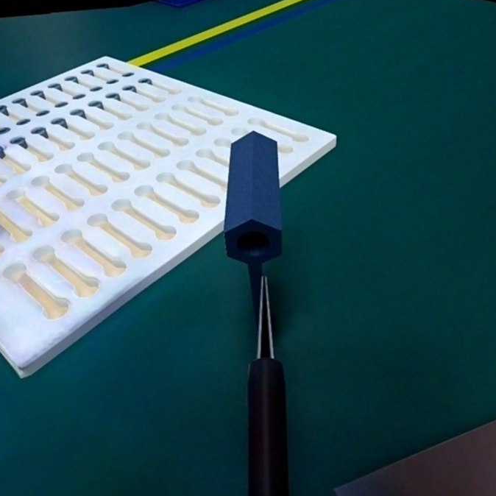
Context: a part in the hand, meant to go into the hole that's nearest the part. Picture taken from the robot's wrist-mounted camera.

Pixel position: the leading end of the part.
(264, 276)
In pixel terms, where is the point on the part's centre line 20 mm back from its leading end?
(265, 352)
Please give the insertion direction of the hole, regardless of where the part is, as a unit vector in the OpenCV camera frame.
[0.03, -0.71, 0.71]
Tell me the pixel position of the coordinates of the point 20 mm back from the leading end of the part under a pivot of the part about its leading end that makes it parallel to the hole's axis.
(264, 340)
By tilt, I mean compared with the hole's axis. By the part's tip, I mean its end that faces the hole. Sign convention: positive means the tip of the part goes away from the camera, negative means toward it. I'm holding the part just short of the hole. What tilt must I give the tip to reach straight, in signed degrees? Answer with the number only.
18
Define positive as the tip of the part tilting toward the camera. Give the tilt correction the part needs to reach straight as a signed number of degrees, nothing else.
-18
